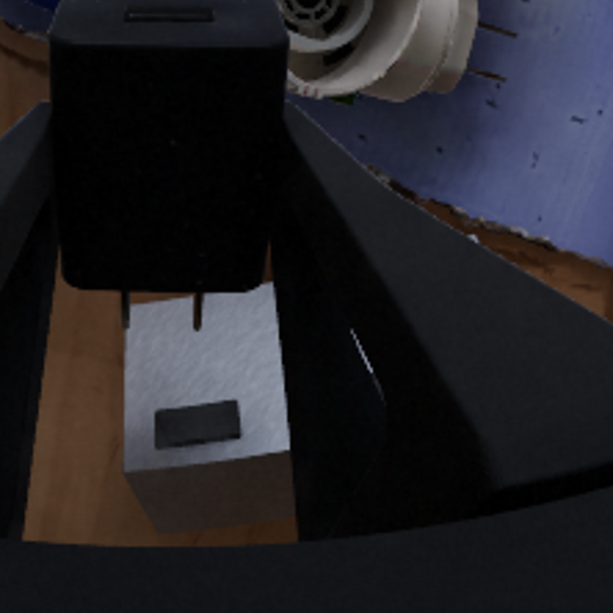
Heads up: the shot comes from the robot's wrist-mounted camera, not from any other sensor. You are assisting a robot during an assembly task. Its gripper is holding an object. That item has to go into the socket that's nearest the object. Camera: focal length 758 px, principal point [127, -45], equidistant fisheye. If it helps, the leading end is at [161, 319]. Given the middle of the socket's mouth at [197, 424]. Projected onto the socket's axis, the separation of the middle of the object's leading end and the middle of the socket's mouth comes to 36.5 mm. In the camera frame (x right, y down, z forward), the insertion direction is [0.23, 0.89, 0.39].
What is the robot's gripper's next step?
Tilt the object's rear end 14° left and 3° toward the camera, pivoting on its leading end. Shift the object 1.7 mm toward the camera. Then guide it straight in.
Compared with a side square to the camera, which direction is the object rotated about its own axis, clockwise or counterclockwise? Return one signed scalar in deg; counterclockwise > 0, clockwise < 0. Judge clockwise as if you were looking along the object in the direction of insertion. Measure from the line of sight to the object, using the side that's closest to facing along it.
0
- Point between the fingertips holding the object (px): [165, 133]
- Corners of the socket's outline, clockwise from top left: [154, 410], [237, 398], [242, 438], [154, 450]
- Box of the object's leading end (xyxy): [120, 307, 201, 332]
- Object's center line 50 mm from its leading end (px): [167, 74]
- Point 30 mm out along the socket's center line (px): [169, 347]
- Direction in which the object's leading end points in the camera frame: [0.00, 0.95, 0.31]
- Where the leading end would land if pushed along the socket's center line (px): [195, 418]
